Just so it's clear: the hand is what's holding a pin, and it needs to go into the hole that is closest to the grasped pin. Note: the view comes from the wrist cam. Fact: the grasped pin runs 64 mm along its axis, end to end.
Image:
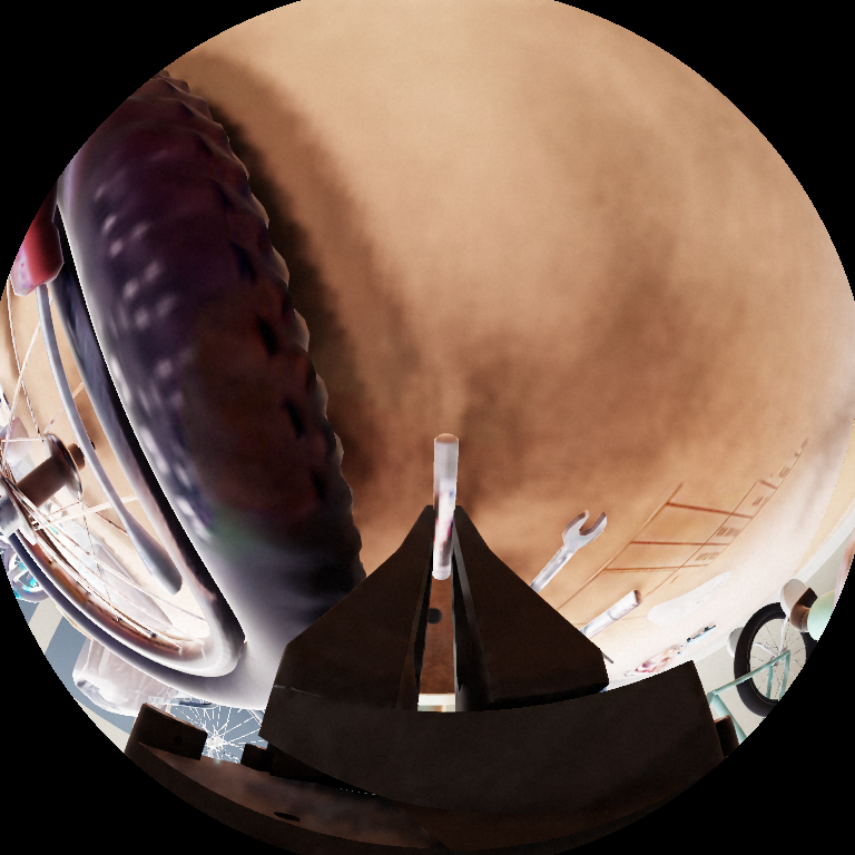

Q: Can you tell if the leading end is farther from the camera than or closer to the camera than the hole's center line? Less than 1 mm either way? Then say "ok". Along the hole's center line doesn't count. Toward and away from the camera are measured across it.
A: farther
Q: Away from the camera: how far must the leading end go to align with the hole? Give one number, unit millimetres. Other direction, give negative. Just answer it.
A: -8.8
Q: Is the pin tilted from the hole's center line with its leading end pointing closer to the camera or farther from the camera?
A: closer
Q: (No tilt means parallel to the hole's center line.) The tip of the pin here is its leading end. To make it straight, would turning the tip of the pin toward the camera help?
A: No
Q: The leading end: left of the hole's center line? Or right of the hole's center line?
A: right
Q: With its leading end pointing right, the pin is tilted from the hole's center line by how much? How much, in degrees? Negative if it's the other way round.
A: 1
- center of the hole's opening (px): (432, 615)
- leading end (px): (441, 574)
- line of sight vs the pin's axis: 38°
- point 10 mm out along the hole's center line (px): (433, 607)
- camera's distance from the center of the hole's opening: 15.1 cm
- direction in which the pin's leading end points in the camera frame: [0.00, 0.91, 0.42]
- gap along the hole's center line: 25.4 mm
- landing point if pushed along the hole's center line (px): (438, 599)
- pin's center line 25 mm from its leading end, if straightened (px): (444, 539)
